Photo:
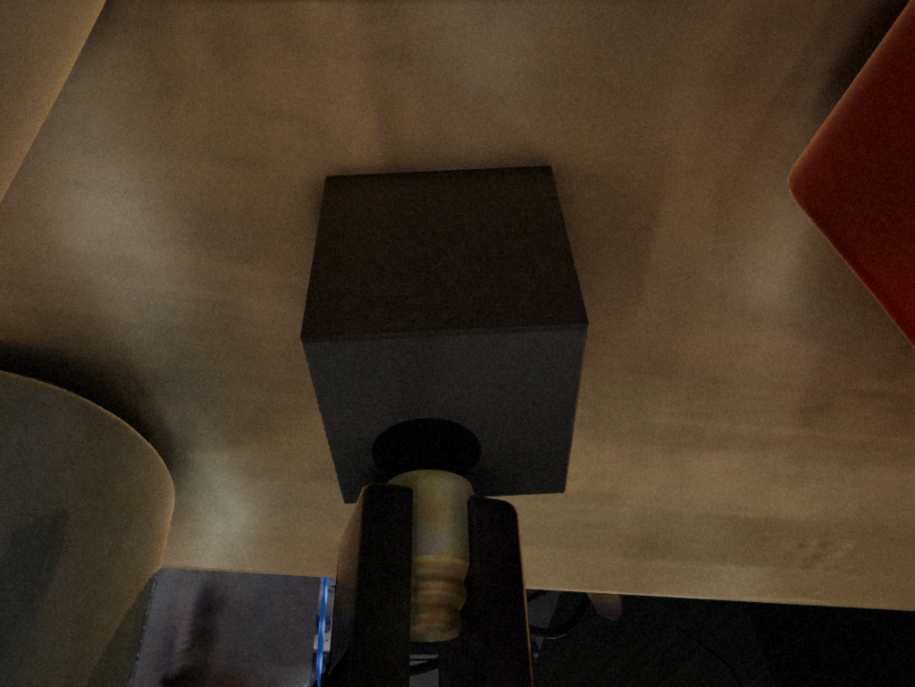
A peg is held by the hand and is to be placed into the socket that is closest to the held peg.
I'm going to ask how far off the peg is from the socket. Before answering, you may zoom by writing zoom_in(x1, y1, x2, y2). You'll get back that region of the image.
zoom_in(230, 307, 610, 687)
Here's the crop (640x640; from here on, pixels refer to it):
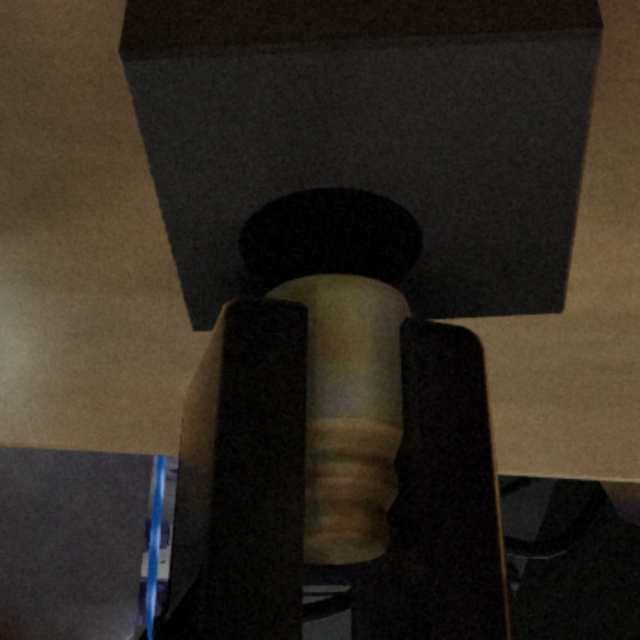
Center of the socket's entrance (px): [331, 245]
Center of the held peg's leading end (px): [334, 305]
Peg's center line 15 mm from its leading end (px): [334, 477]
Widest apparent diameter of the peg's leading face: 155 px
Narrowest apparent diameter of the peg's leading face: 67 px
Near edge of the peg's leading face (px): [333, 269]
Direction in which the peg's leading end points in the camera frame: [-0.02, -0.80, 0.60]
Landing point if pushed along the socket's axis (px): [333, 275]
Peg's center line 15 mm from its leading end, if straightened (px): [336, 467]
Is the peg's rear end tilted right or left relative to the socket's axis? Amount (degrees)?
1° left
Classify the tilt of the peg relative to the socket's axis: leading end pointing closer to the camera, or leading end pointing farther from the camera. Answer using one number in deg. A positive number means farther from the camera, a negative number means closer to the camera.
-8
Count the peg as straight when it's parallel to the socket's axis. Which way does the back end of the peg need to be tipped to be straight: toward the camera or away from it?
The back end needs to be tipped toward the camera.
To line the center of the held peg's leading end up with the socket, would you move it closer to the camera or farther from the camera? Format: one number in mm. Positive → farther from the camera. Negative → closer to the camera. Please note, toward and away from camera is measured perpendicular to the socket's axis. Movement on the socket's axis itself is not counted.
-4.6
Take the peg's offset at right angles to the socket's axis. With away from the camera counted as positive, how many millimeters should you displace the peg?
-4.6 mm
